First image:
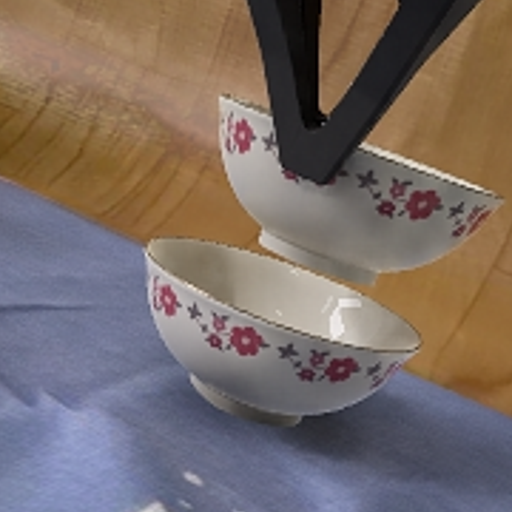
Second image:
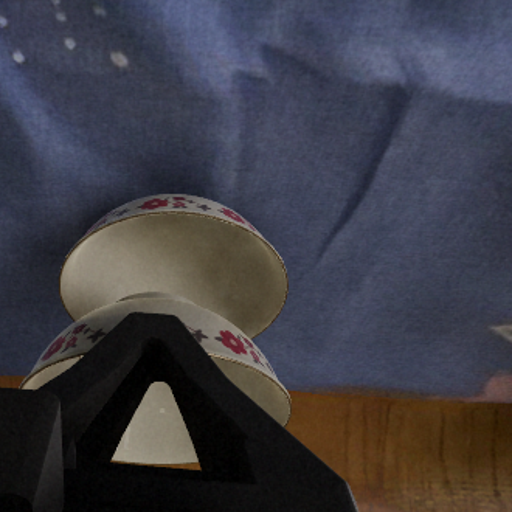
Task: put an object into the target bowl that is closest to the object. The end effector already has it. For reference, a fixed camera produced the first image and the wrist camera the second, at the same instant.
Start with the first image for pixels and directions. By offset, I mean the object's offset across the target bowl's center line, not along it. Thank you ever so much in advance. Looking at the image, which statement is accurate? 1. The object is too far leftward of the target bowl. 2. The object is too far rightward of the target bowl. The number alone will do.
2
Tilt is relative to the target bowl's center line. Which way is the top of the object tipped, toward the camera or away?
away
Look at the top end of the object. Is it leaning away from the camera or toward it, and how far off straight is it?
Away from the camera, 3 degrees
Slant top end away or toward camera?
toward
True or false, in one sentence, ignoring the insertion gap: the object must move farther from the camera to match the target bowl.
True, it must move farther from the camera.
